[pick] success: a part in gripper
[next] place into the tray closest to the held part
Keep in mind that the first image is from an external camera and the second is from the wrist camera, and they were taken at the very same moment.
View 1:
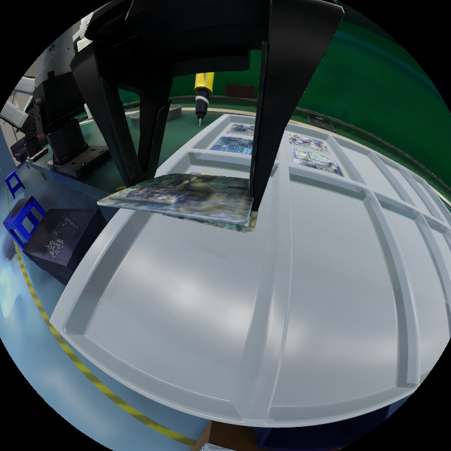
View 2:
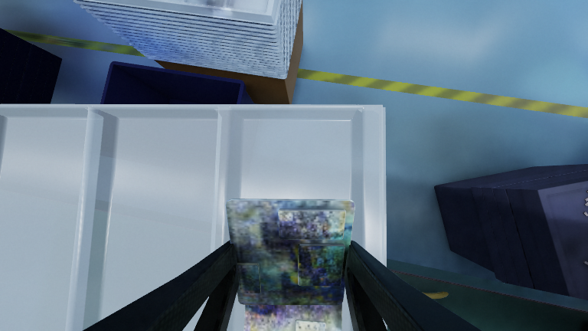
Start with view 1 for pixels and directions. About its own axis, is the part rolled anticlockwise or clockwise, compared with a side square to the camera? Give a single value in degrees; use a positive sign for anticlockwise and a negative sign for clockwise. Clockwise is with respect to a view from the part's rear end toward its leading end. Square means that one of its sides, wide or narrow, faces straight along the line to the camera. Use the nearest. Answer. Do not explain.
-23

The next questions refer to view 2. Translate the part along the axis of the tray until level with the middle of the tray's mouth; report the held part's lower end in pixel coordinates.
x=293, y=241

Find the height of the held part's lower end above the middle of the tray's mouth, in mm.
21 mm

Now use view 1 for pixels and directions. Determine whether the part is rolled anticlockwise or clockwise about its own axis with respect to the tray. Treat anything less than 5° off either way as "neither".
neither

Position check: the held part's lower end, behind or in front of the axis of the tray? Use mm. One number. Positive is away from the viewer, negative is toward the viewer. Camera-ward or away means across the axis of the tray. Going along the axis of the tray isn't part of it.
1

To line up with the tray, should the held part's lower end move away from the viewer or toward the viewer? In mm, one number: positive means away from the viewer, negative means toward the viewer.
-1

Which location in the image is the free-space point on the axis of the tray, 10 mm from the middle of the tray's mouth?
x=195, y=207

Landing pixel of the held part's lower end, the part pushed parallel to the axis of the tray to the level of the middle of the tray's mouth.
x=196, y=219

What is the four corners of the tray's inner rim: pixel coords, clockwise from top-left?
x=187, y=151, x=279, y=163, x=243, y=421, x=60, y=329

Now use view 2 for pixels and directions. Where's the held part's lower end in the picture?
x=290, y=257

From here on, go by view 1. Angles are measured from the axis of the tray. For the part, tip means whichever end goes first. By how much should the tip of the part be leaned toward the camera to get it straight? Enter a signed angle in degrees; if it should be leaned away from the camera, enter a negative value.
-22°

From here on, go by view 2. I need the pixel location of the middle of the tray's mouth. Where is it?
x=291, y=241

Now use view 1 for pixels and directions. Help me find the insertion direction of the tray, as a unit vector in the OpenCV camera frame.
[-0.02, 0.67, 0.74]

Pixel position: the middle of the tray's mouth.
x=197, y=220

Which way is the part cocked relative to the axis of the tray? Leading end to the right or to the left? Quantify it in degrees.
Left, 7°

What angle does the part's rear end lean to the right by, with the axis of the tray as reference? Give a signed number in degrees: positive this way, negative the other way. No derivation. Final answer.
7

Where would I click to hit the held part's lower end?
x=191, y=187

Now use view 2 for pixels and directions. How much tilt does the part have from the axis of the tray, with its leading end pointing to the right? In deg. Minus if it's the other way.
-7

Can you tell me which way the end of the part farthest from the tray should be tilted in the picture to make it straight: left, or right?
Left

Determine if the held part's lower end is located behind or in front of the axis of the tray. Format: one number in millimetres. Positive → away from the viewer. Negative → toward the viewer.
0
